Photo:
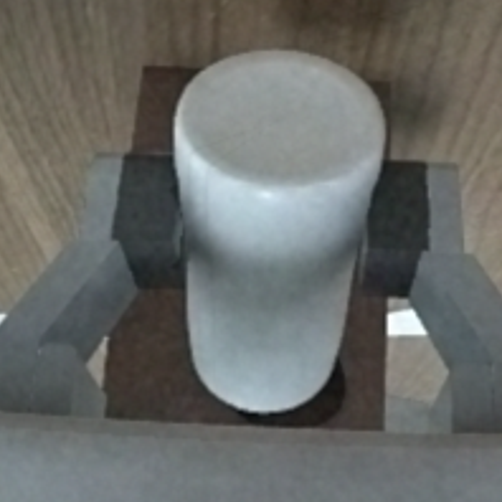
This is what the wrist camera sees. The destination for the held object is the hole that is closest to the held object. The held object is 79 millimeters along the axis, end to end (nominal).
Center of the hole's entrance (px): (286, 371)
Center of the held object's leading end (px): (263, 353)
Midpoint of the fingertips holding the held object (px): (276, 167)
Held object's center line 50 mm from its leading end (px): (272, 225)
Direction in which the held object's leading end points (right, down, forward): [-0.04, 0.52, 0.86]
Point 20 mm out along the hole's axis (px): (291, 352)

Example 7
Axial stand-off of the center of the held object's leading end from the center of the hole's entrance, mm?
Can't tell exactly when looking along the axis: roughly 11 to 33 mm. A look from the side would help.
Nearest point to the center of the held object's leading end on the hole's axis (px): (290, 355)
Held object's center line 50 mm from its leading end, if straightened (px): (270, 287)
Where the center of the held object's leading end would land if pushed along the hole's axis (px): (261, 368)

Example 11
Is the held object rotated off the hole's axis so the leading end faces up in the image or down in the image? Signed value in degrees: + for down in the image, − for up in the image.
+13

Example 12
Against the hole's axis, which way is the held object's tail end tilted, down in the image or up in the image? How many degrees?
Up, 13°

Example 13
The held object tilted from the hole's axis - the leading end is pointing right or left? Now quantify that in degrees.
0°

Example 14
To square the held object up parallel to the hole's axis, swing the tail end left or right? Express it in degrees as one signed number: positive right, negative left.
0
